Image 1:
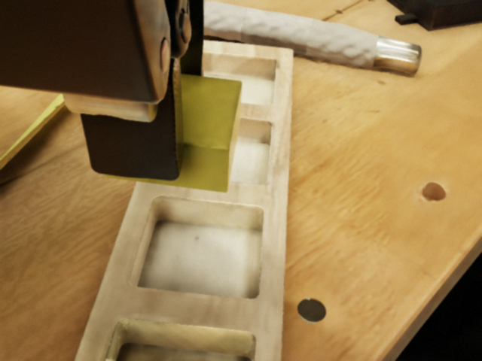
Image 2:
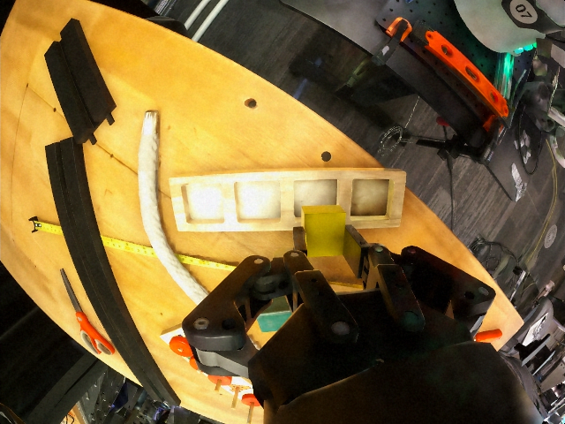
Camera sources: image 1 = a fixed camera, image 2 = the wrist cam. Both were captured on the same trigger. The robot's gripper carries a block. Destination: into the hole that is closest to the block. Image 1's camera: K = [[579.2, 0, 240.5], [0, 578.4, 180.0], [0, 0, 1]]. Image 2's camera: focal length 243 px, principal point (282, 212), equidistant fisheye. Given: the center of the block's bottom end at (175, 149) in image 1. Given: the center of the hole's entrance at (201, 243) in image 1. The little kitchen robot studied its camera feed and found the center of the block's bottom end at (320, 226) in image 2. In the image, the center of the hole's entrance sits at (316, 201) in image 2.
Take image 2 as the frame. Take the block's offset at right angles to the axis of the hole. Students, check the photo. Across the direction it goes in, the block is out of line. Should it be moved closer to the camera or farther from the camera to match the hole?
Closer
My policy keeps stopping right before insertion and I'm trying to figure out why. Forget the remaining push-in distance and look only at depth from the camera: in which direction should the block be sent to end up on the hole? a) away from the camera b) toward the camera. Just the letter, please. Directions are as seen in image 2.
b
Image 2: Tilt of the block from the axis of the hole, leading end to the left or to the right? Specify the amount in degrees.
left, 4 degrees
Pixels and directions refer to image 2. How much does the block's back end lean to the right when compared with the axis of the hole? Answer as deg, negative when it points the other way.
4
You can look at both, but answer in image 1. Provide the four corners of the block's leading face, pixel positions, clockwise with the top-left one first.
(130, 110), (239, 124), (227, 194), (104, 178)
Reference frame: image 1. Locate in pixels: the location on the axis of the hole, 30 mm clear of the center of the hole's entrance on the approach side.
(204, 171)
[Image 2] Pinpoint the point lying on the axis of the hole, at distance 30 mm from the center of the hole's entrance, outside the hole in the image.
(320, 213)
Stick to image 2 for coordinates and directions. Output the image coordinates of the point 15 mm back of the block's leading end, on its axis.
(324, 234)
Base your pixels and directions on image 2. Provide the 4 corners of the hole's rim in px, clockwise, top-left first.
(292, 179), (339, 179), (338, 221), (293, 222)
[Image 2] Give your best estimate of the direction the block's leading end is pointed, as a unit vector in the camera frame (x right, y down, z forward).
[-0.04, -0.32, 0.95]
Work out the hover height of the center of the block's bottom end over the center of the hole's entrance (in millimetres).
36 mm
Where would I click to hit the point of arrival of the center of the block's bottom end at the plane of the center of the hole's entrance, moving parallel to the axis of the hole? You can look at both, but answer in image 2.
(315, 210)
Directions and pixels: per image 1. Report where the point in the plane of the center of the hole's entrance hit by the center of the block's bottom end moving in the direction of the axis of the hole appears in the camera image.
(176, 239)
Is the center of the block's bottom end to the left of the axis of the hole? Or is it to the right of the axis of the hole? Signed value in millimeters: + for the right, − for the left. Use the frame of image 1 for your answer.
-8
